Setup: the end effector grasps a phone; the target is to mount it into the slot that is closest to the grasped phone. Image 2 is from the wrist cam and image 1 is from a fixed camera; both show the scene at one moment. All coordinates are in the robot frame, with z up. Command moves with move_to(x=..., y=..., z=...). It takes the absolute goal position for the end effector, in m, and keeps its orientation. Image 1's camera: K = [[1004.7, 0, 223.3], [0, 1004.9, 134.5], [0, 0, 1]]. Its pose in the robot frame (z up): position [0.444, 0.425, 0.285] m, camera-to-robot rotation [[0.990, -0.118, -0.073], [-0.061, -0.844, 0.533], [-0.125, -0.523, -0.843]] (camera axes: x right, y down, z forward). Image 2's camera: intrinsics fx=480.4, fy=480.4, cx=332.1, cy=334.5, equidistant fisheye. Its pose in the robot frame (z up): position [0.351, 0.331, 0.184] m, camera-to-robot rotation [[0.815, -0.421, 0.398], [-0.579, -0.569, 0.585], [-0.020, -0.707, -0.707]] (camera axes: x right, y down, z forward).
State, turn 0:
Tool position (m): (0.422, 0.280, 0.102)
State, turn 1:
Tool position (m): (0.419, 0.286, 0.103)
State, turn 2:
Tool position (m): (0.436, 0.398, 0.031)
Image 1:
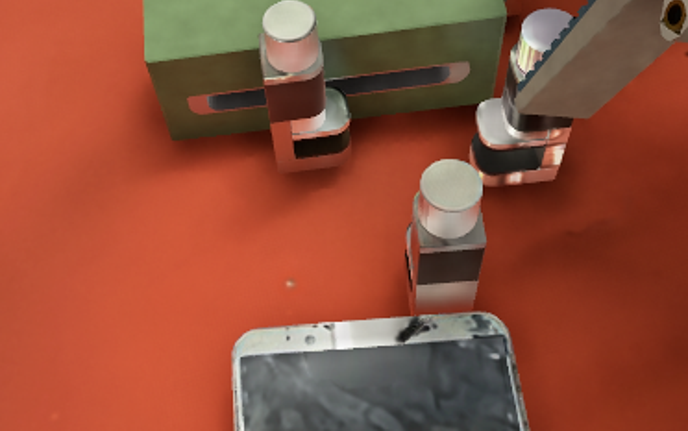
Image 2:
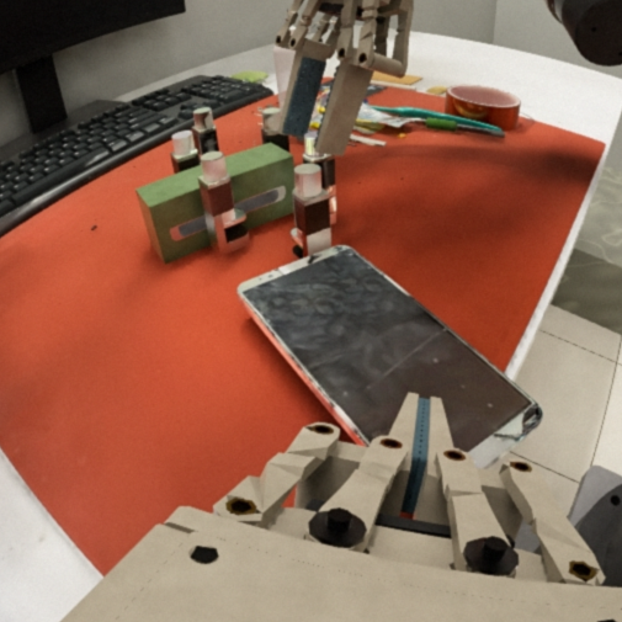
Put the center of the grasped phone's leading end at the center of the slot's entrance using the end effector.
move_to(x=0.434, y=0.476, z=0.034)

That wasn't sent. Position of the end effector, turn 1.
(0.419, 0.286, 0.103)

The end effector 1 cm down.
move_to(x=0.436, y=0.398, z=0.021)
